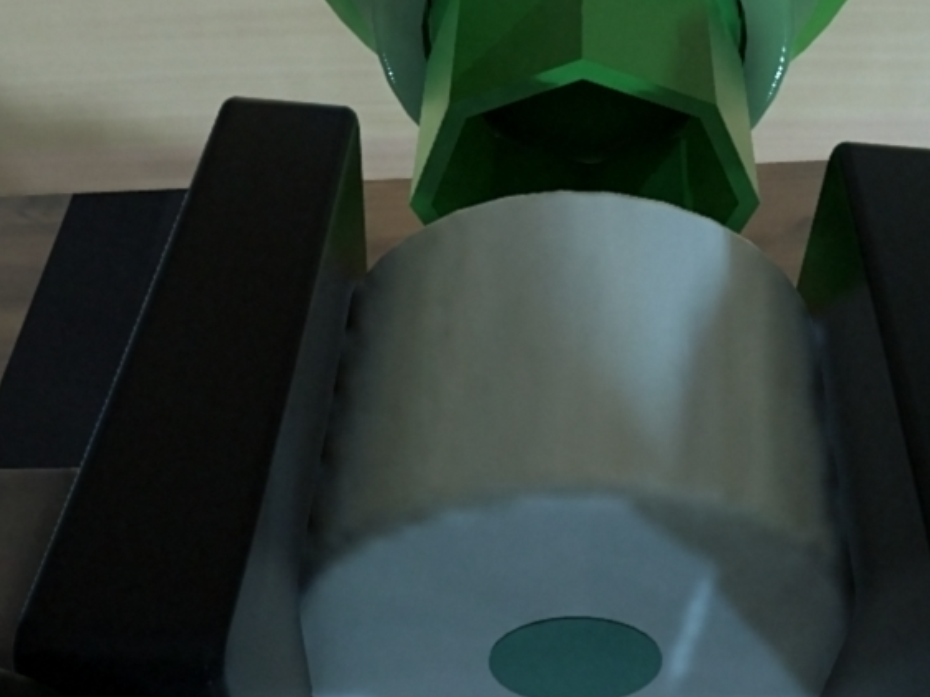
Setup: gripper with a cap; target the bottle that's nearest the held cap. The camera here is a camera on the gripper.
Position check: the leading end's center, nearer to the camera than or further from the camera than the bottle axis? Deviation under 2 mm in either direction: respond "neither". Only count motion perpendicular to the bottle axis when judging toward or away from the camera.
neither

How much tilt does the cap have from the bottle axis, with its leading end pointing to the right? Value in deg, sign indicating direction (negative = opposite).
+1

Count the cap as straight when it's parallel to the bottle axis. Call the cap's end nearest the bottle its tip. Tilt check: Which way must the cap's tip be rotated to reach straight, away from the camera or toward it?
The tip must be rotated 2° toward the camera.

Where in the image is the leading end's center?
[580, 367]

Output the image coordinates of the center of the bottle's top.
[586, 204]

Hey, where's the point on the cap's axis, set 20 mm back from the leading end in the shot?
[576, 651]

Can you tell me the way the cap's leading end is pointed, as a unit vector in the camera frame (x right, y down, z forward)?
[-0.05, -0.74, 0.67]

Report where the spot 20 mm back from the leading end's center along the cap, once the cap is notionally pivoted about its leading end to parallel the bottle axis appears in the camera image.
[580, 658]
